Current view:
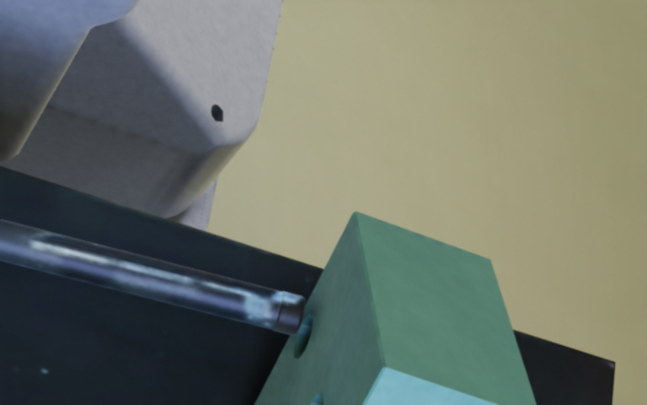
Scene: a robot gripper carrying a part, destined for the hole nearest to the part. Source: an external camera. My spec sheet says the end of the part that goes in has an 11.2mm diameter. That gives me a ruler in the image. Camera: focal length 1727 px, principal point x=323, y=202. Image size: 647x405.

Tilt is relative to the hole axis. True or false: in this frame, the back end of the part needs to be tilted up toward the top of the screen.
True

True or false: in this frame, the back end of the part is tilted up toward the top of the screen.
False

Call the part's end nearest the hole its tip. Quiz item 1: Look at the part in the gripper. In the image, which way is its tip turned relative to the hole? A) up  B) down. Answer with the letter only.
A

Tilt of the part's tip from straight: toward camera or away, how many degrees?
Toward, 7°

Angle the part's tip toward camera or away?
away

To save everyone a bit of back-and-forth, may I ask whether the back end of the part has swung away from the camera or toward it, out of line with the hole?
Away

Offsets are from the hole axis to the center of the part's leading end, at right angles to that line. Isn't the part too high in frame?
Yes

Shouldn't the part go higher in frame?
No

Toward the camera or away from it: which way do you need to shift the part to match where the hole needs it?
Away

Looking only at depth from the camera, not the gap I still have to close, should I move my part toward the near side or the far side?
Toward the far side.
